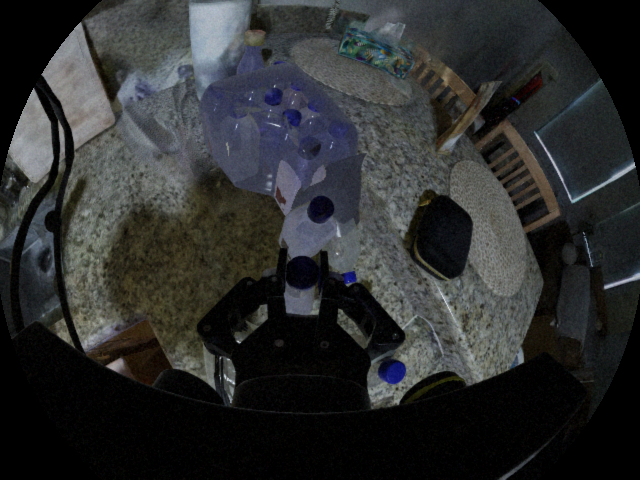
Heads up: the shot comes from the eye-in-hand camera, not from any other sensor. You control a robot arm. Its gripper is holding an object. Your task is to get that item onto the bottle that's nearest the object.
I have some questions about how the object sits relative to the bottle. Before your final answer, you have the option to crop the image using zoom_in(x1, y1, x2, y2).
zoom_in(260, 230, 360, 330)
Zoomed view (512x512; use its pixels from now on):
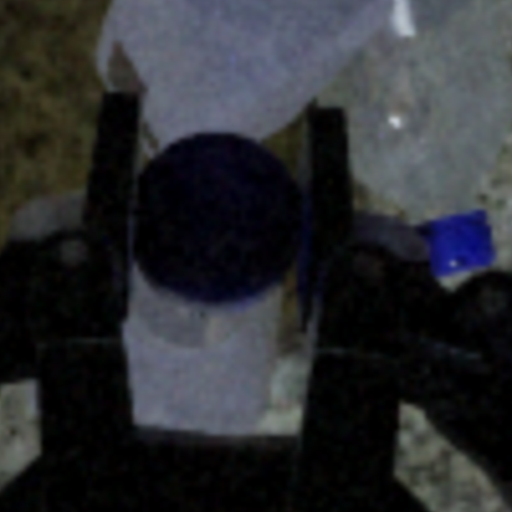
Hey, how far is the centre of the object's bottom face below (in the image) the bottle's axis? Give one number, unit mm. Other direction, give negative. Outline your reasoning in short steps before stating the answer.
Leading end at (214, 234), bottle at (193, 284)
Gap along the axis ≈ 22.7 mm
Pushed straight on, it lands at (194, 251)
Its miss has a component of 33.3 px toward the top of the picture
Scale that way ≈ 4.88 px/mm
Offset = 33.3 / 4.88 = 6.8 mm
=> -6.8
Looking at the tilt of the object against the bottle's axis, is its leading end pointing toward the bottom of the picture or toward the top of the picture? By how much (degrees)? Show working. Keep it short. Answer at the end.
Leading end at (214, 234)
20 mm back along its center line: (216, 214)
If it were straight, that would be at (236, 216)
The difference has a component of 1.4 px toward the top of the picture
At about 5.89 px/mm, that's 1.4 / 5.89 = 0.2 mm
Its tail end leans asin(0.2 / 20) = 1° that way, so its leading end points toward the bottom of the picture
=> down, 1 degree
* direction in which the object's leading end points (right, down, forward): [-0.09, 0.32, 0.94]
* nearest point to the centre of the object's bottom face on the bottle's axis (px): (213, 271)
